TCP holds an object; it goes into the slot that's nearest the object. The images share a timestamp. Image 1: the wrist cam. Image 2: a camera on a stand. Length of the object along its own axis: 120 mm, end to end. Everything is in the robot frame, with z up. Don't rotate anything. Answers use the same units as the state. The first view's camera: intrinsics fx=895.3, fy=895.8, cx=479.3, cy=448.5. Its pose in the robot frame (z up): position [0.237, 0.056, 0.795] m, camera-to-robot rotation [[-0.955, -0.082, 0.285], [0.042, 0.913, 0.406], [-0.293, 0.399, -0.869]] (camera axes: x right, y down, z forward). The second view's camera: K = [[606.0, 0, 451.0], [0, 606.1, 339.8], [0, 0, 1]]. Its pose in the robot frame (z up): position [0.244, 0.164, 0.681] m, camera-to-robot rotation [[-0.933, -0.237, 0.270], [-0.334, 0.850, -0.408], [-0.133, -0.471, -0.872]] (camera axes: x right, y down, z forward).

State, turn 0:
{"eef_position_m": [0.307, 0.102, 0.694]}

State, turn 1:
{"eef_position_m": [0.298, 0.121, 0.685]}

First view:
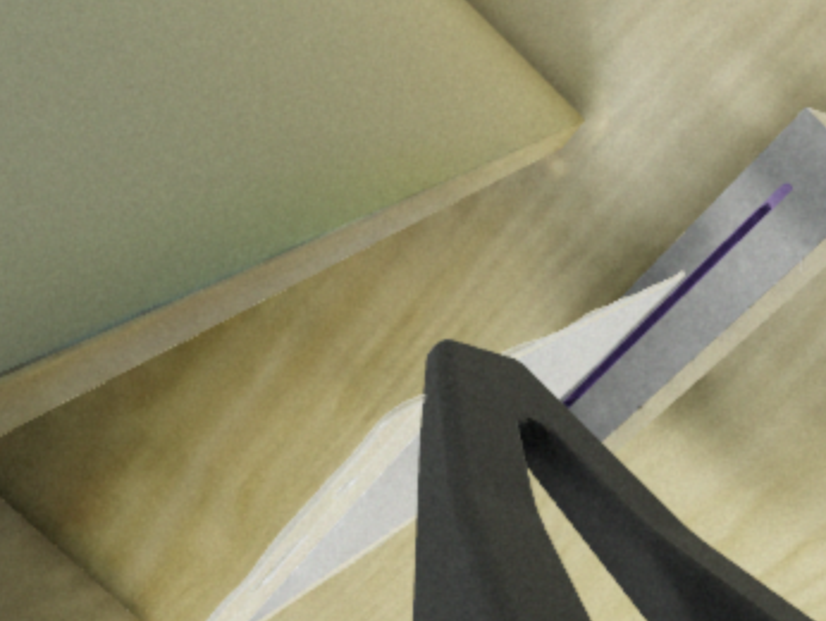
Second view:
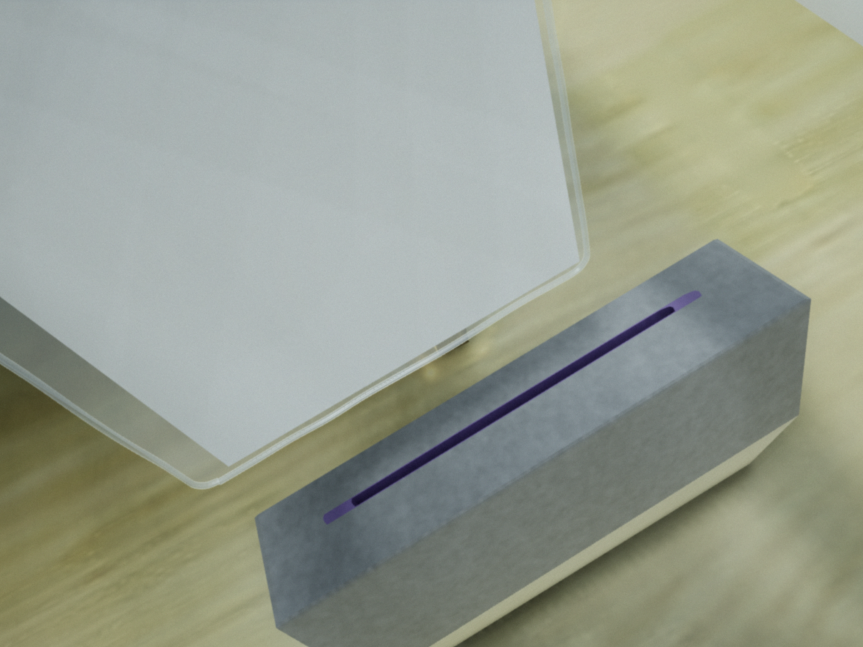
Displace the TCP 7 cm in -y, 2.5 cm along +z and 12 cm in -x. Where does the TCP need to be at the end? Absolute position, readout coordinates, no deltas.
[0.178, 0.051, 0.710]

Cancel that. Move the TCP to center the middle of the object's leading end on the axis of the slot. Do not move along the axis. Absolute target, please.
[0.290, 0.107, 0.685]

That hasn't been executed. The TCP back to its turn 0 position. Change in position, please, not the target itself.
[0.009, -0.019, 0.009]
